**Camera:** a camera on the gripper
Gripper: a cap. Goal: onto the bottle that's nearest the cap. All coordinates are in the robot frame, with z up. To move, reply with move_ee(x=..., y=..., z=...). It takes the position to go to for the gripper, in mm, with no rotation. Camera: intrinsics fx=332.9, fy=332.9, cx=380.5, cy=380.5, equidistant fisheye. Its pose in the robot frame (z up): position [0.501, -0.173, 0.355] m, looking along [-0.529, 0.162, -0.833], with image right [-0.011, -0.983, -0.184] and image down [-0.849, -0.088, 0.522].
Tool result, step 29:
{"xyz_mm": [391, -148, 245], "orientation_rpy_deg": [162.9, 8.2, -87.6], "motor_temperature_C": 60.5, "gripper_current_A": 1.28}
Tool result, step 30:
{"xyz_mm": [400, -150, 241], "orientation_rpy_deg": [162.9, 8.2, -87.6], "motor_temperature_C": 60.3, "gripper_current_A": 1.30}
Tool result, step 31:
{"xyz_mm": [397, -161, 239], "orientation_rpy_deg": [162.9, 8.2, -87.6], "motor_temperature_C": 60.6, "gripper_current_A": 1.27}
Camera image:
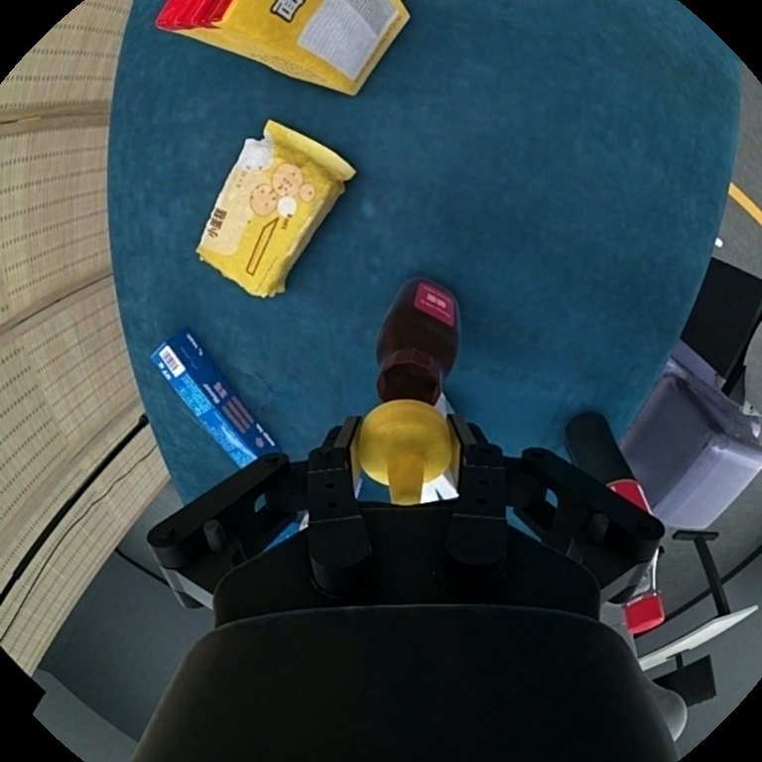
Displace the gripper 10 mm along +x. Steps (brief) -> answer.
Now at [397, -161, 239]
Move by [10, 0, 0]
x: 397 + 10 = 407
y: -161 + 0 = -161
z: 239 + 0 = 239
Answer: move_ee(x=407, y=-161, z=239)

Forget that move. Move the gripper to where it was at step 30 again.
move_ee(x=400, y=-150, z=241)

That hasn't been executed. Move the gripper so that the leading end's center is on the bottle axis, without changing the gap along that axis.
move_ee(x=402, y=-159, z=239)
